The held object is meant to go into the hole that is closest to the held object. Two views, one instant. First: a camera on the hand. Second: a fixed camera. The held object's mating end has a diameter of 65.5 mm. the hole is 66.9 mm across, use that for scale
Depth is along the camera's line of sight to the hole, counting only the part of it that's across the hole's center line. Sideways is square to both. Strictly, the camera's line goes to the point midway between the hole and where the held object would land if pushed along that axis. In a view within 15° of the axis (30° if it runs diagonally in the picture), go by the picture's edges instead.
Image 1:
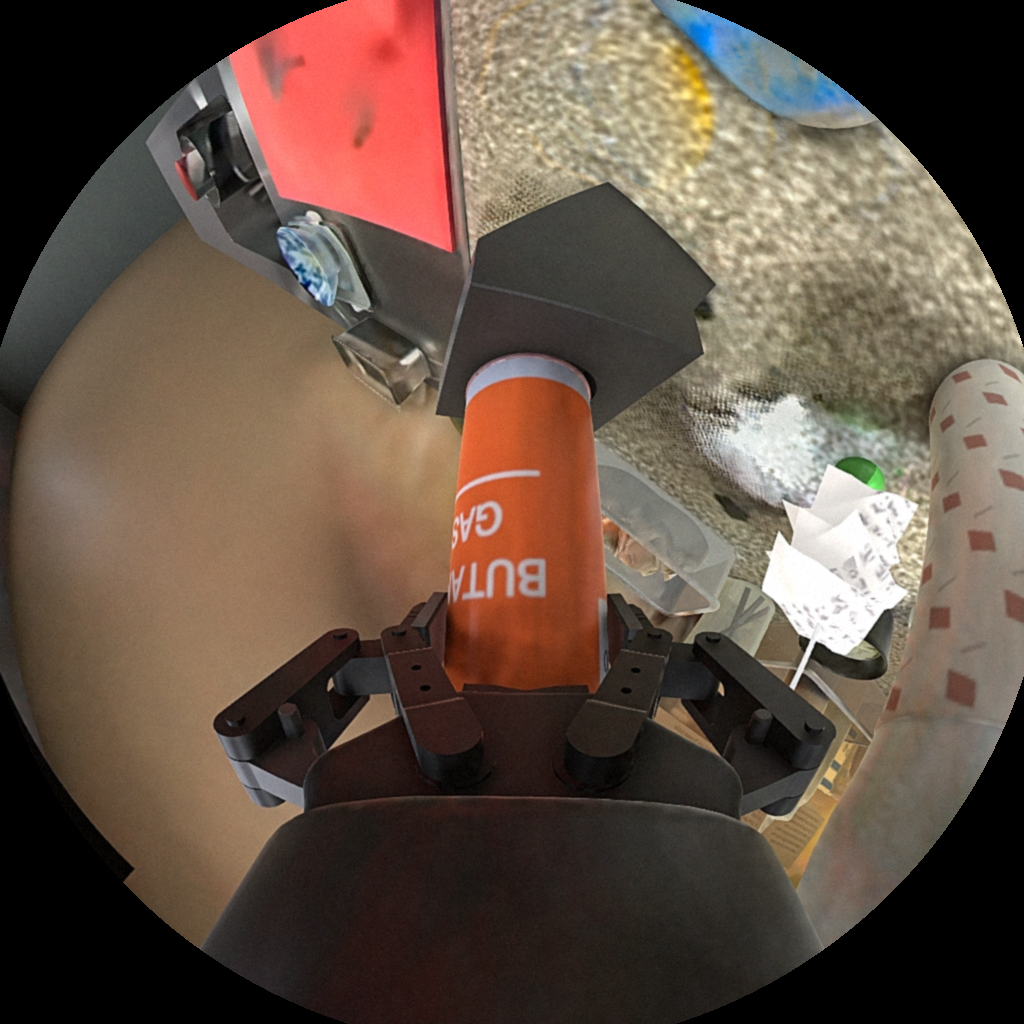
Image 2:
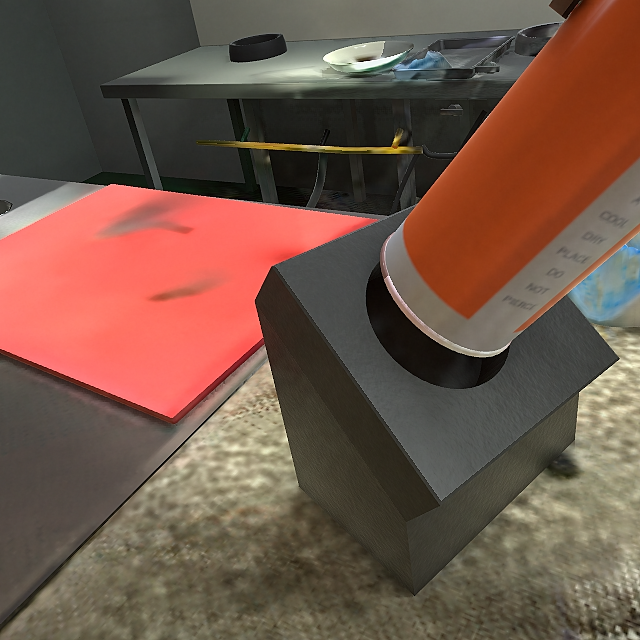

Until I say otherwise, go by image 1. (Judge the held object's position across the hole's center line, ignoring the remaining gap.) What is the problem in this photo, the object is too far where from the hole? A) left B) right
A

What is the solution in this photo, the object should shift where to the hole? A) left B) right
B

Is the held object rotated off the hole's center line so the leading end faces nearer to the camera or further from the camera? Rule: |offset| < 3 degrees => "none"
Further

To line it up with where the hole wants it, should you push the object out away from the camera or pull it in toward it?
Push out

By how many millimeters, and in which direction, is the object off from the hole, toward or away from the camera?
5.0 mm toward the camera
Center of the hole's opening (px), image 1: x=535, y=389
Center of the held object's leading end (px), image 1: x=528, y=397
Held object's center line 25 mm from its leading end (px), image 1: x=528, y=435
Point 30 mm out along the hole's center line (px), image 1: x=534, y=439
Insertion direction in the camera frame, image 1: [0.04, -0.98, 0.18]
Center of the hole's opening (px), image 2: x=440, y=314
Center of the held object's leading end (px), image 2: x=446, y=291
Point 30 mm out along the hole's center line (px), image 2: x=478, y=276
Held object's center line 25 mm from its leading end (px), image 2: x=485, y=251
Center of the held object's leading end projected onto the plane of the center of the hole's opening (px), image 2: x=437, y=300
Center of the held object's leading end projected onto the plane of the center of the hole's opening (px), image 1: x=528, y=385
